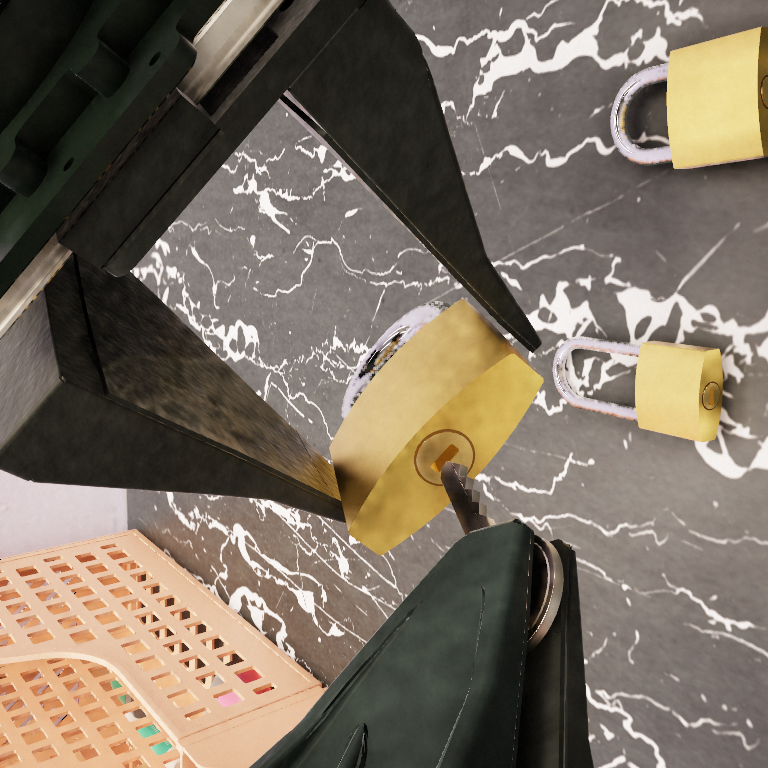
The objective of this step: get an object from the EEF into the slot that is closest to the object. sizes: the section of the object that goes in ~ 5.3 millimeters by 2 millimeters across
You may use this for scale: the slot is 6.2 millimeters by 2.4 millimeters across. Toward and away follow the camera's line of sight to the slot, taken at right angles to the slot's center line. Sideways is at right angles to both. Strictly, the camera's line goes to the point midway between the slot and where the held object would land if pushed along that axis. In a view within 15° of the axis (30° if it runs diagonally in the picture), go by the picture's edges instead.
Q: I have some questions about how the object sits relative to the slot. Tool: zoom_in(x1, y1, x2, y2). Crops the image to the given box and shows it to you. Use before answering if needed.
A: zoom_in(350, 360, 520, 530)
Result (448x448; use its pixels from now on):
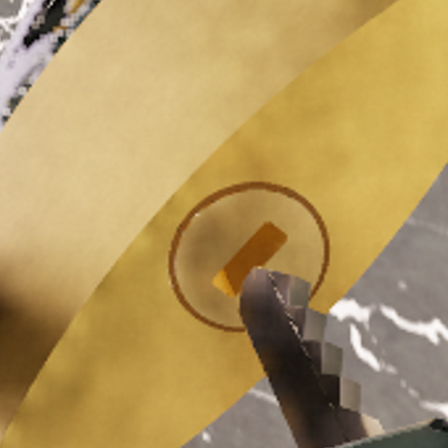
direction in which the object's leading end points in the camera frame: [-0.22, -0.51, 0.84]
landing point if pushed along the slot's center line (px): (222, 213)
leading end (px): (256, 279)
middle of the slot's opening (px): (250, 259)
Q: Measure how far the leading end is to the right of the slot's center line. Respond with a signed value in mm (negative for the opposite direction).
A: -0.3
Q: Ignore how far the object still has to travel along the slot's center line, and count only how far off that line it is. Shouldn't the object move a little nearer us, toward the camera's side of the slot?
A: No
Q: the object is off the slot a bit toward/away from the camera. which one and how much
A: toward, 4.3 mm
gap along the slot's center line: 10.8 mm
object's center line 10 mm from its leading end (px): (300, 371)
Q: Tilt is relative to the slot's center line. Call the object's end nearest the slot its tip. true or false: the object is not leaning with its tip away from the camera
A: true
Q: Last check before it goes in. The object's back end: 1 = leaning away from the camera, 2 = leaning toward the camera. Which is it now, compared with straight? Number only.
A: 1
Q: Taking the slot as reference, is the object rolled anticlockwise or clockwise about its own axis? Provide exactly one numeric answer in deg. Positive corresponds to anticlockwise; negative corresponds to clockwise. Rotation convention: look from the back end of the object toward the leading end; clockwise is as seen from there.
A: 11
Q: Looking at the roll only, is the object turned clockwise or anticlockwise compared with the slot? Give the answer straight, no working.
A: anticlockwise
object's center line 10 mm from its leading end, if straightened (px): (292, 347)
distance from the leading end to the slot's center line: 4.3 mm
